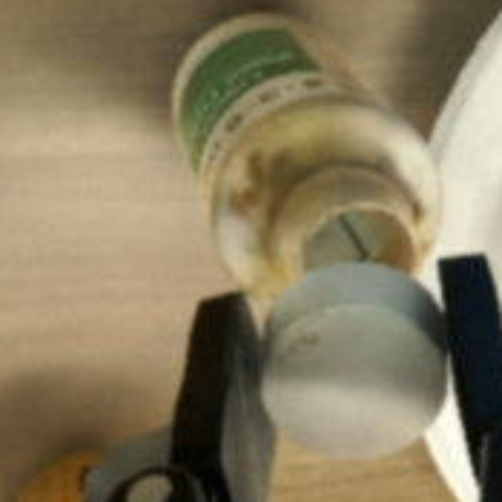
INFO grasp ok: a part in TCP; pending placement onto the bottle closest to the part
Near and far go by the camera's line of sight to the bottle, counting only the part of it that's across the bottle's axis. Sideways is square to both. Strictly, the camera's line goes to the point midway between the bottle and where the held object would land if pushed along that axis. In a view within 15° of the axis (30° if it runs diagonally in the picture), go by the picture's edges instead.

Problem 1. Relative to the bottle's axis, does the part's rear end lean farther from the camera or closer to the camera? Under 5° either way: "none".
none
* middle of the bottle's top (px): (360, 262)
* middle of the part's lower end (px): (354, 338)
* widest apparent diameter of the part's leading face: 185 px
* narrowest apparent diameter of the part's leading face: 151 px
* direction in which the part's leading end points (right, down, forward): [-0.02, -0.45, 0.90]
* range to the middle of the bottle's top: 21.0 cm
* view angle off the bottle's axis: 28.2°
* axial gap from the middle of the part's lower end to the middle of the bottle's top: 21.9 mm
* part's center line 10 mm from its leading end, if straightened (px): (372, 371)
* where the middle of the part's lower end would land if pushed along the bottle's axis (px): (322, 277)
